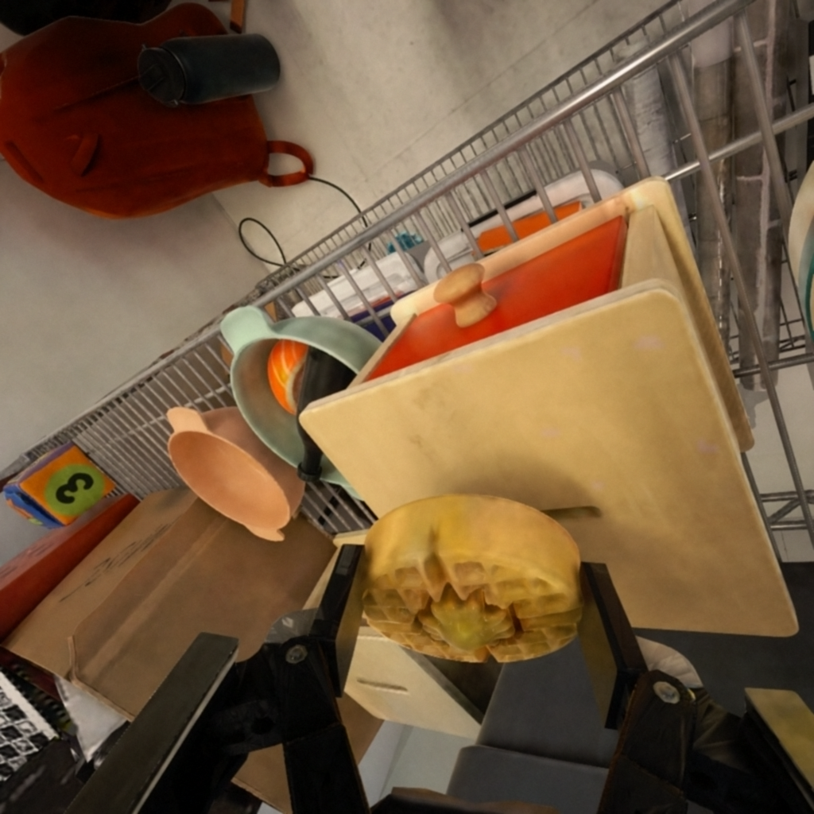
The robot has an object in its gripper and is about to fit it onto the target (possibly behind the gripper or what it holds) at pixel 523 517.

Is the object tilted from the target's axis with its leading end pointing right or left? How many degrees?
15° left
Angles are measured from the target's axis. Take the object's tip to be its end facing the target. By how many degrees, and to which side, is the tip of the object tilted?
15° to the left
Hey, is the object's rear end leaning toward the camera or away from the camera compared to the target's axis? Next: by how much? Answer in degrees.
1° toward
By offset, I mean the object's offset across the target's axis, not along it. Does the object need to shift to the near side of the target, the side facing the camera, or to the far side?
far
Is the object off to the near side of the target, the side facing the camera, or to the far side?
near
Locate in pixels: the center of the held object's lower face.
[468, 555]
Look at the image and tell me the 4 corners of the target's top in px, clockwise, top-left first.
[290, 416], [675, 280], [804, 639], [459, 618]
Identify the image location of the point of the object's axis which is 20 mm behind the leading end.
[466, 611]
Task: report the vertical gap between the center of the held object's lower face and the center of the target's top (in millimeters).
29
